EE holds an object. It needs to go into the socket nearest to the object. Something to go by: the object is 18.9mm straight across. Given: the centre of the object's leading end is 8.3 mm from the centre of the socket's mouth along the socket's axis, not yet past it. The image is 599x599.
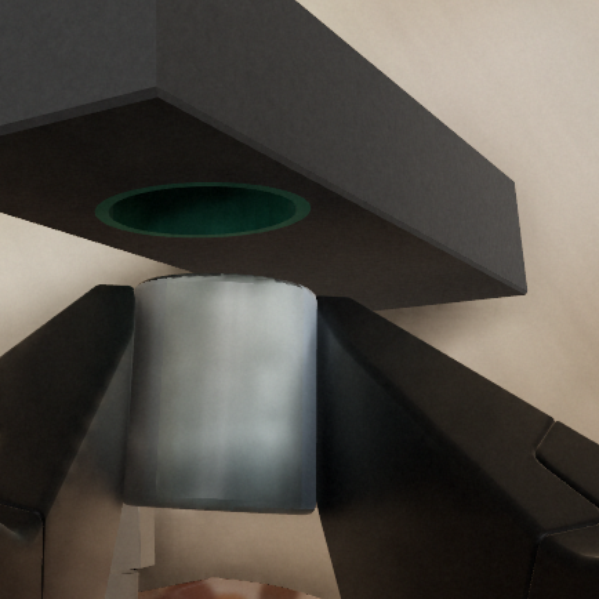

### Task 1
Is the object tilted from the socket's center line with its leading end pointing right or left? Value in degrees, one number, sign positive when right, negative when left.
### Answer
3.5
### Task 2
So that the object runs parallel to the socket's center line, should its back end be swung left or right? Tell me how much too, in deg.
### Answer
3.5° right
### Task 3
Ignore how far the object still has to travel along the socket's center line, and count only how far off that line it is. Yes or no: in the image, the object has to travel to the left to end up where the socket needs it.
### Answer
Yes
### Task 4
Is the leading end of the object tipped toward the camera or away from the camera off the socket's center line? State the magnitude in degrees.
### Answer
0.4° away
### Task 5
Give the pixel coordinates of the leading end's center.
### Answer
[224, 290]
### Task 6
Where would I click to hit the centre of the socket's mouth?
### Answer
[202, 212]
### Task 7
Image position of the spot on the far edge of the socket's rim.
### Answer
[203, 234]
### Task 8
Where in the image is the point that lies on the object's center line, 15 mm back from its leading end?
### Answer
[219, 440]
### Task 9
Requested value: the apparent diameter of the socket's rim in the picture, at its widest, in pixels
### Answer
188
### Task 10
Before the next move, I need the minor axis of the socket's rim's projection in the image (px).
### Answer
48
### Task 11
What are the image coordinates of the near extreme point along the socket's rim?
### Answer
[201, 186]
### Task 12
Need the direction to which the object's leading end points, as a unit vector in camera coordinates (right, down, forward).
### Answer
[0.05, -0.95, 0.32]
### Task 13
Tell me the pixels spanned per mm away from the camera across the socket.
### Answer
2.4
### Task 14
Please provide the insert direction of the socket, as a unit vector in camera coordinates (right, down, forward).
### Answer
[-0.01, -0.95, 0.32]
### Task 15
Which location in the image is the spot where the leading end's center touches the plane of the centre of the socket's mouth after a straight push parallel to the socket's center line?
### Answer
[222, 212]
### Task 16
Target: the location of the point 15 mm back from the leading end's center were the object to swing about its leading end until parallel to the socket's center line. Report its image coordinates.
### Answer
[228, 441]
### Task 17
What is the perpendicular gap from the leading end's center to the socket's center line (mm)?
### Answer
2.1
